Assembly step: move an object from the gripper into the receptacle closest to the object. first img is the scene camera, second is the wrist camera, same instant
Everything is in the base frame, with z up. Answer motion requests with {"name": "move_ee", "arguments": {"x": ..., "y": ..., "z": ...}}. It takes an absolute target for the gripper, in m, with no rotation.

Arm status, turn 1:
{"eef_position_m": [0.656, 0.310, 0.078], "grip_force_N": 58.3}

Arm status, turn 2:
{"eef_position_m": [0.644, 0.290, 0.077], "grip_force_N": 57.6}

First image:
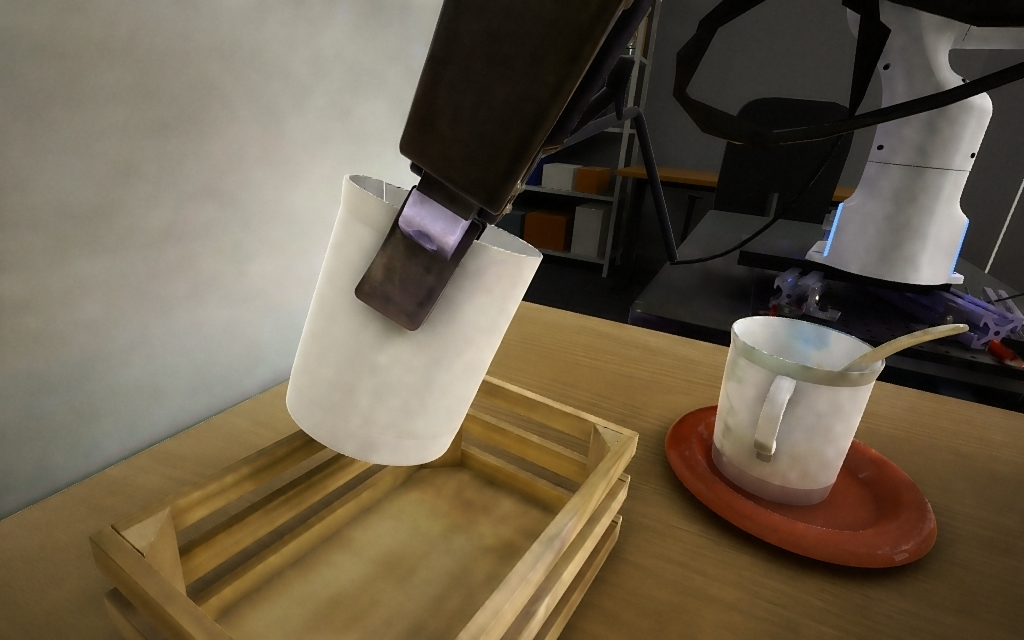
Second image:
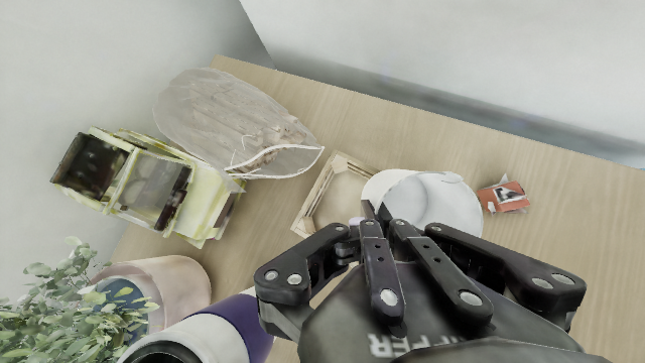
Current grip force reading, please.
57.6 N
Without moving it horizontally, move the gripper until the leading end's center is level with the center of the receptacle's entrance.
{"name": "move_ee", "arguments": {"x": 0.644, "y": 0.290, "z": 0.066}}
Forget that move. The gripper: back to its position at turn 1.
{"name": "move_ee", "arguments": {"x": 0.656, "y": 0.310, "z": 0.078}}
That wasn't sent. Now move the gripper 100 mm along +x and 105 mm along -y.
{"name": "move_ee", "arguments": {"x": 0.744, "y": 0.185, "z": 0.077}}
